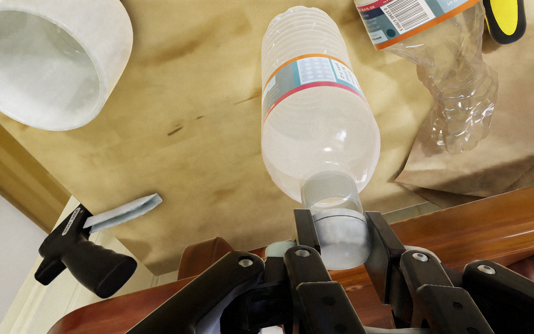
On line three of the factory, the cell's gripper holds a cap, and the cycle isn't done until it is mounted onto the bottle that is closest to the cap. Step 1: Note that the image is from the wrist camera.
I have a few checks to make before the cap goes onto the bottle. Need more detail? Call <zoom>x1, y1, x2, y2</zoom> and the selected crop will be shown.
<zoom>270, 170, 380, 280</zoom>
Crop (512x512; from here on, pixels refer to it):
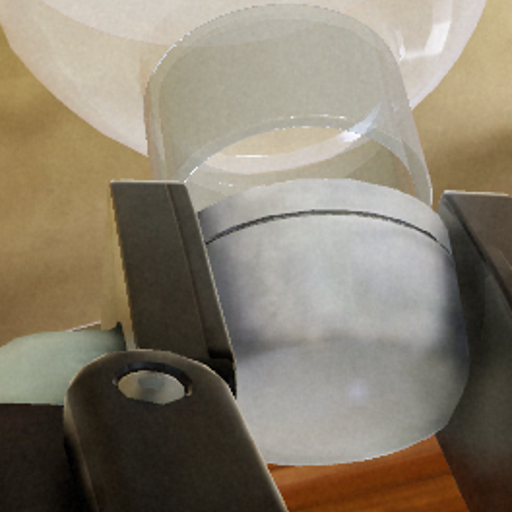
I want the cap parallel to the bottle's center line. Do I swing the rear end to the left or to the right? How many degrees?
3° right
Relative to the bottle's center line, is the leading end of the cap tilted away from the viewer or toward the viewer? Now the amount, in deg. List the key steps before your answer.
Leading end at [304, 256]
10 mm back along its center line: [317, 352]
If it were straight, that would be at [320, 341]
The difference has a component of 11.6 px away from the viewer
At about 7.14 px/mm, that's 11.6 / 7.14 = 1.6 mm
Its rear end leans asin(1.6 / 10) = 9° that way, so its leading end points toward the viewer
So: 9° toward
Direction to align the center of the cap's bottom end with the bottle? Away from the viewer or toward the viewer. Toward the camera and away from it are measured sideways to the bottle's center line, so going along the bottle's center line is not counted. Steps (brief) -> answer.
Leading end at [304, 256], bottle at [294, 215]
Gap along the axis ≈ 4.3 mm
Pushed straight on, it lands at [297, 221]
Its miss has a component of 7.0 px away from the viewer
Scale that way ≈ 7.19 px/mm
Offset = 7.0 / 7.19 = 1.0 mm
So: Toward
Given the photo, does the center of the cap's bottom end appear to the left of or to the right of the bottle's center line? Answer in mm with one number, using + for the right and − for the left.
0.2
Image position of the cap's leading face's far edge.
[318, 327]
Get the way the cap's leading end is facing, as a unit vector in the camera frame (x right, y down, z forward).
[0.00, -0.76, 0.65]
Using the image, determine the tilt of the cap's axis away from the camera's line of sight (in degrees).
58
